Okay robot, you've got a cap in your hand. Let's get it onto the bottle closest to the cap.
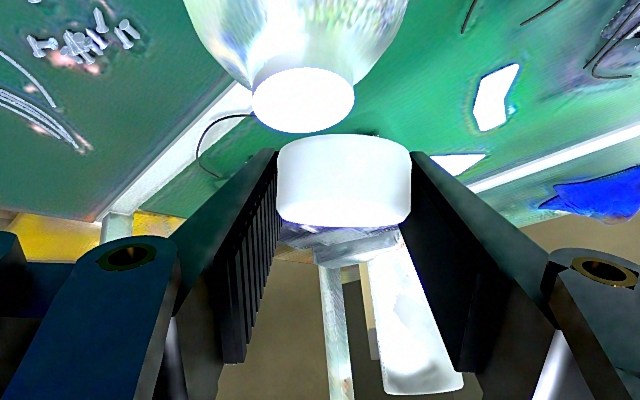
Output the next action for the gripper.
Swing the cap's tail end 8° right and 11° towards the camera, pivoting on its leading end. Move the cap 9.6 mm left. Then slide it straight on.
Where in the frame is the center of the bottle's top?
[303, 104]
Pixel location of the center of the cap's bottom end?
[343, 157]
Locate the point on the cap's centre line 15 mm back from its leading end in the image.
[342, 212]
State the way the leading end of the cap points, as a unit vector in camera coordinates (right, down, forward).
[0.03, -0.98, 0.19]
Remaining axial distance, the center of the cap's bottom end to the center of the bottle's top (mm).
19.4 mm
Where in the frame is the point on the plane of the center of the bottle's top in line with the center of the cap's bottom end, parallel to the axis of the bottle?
[336, 100]
